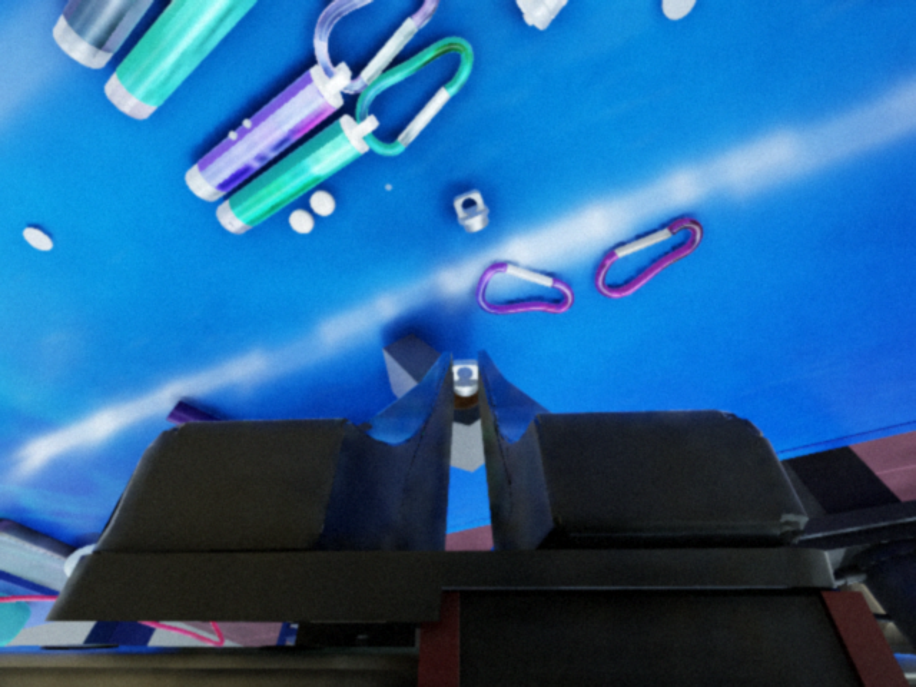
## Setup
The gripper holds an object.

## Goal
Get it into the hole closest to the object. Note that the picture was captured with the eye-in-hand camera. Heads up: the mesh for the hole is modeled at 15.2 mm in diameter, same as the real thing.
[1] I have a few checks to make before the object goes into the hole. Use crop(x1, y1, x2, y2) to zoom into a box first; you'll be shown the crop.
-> crop(390, 290, 540, 440)
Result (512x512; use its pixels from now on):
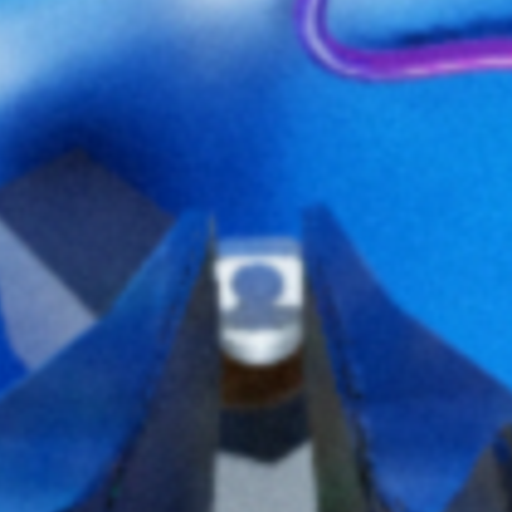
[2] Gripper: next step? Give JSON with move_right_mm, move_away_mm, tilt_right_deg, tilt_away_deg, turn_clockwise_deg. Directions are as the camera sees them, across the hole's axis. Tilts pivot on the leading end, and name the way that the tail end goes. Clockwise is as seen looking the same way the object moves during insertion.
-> {"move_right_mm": -1.7, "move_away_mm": 0.0, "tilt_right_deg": -1, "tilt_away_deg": -5, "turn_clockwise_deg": 0}
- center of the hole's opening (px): (248, 356)
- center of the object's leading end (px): (260, 338)
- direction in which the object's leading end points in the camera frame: [0.05, 0.83, 0.55]
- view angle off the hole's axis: 44°
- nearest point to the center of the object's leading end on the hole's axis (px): (246, 339)
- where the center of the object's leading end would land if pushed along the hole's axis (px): (261, 355)
